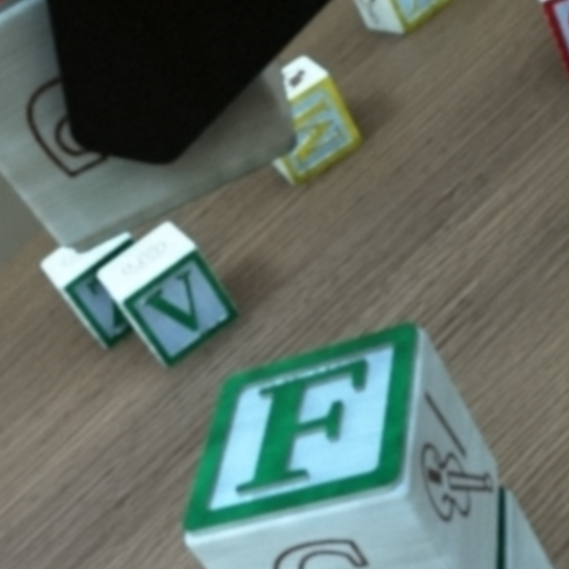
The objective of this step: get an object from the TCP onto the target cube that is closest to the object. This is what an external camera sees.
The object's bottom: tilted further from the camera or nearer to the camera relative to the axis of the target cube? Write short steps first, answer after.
If it were straight, the object would be seen about 71° from end-on
It's seen about 61° from end-on
Its tail end leans 71 - 61 = 10° nearer to the camera, so its bottom points further from the camera
Answer: further
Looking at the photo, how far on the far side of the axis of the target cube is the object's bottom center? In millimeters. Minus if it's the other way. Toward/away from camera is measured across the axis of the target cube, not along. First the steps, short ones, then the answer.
Bottom at (176,134), target cube at (300,423)
Gap along the axis ≈ 34.1 mm
Pushed straight on, it lands at (304,341)
Its miss has a component of 67.2 px further from the camera
Scale that way ≈ 4.17 px/mm
Offset = 67.2 / 4.17 = 16.1 mm
Answer: +16.1
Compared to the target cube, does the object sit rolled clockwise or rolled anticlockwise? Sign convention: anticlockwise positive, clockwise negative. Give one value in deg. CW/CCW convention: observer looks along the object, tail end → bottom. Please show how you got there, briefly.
Across its bottom, its midline runs from (74,186) to (285,78)
Matched to the target cube, that would run from (76,170) to (286,94)
So it's rolled about 12° anticlockwise
Answer: +12
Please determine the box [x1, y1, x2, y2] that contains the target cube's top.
[178, 318, 417, 533]
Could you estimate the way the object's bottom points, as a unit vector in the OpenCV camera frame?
[0.46, 0.58, 0.67]
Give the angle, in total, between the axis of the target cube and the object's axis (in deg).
10
